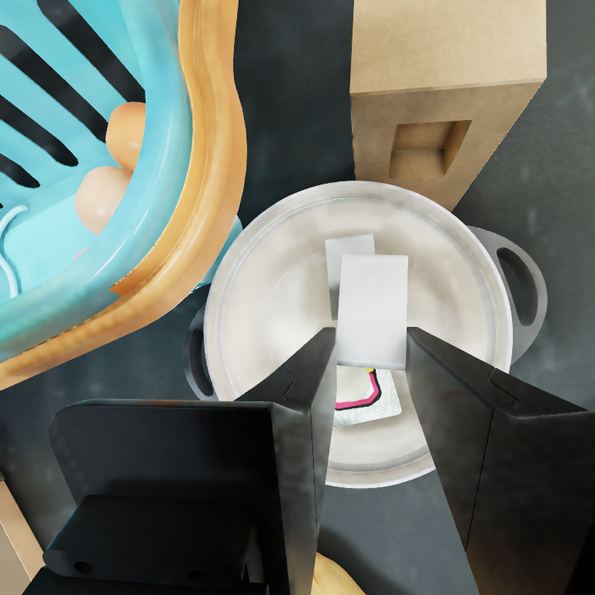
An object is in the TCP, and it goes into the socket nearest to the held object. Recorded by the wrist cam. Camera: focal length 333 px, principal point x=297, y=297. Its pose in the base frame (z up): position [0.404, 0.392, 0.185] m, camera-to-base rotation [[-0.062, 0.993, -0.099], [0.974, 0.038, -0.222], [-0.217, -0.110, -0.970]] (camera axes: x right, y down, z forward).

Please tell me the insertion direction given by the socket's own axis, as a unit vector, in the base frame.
[-1.00, 0.00, 0.00]
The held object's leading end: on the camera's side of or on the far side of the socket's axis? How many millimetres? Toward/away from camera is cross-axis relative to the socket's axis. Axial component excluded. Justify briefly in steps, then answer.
Leading end at x=371, y=268, socket at x=423, y=154
Gap along the axis ≈ 41.7 mm
Pushed straight in, it lands at x=375, y=163
Its miss has a component of 5.1 px away from the camera
Scale that way ≈ 1.35 px/mm
Offset = 5.1 / 1.35 = 3.8 mm
Answer: far side, 3.8 mm
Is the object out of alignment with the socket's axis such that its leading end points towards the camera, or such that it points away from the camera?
away
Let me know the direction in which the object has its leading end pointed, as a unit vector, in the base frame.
[-1.00, 0.00, -0.10]
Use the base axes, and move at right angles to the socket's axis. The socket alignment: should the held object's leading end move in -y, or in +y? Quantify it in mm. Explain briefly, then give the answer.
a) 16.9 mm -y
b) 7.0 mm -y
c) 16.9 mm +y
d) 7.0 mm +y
Move right ≈ 17.1 mm, along [0.00, 1.00, 0.06]
Move away from the camera ≈ -3.8 mm, along [0.00, 0.06, -1.00]
y: 17.1 × 1.0 + -3.8 × 0.06 = 16.9 mm
Answer: c
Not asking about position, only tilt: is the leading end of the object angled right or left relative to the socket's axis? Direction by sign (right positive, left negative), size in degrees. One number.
0
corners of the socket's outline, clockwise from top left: x=395, y=124, x=474, y=119, x=444, y=177, x=387, y=178
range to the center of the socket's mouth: 14.0 cm
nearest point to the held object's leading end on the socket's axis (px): x=420, y=266
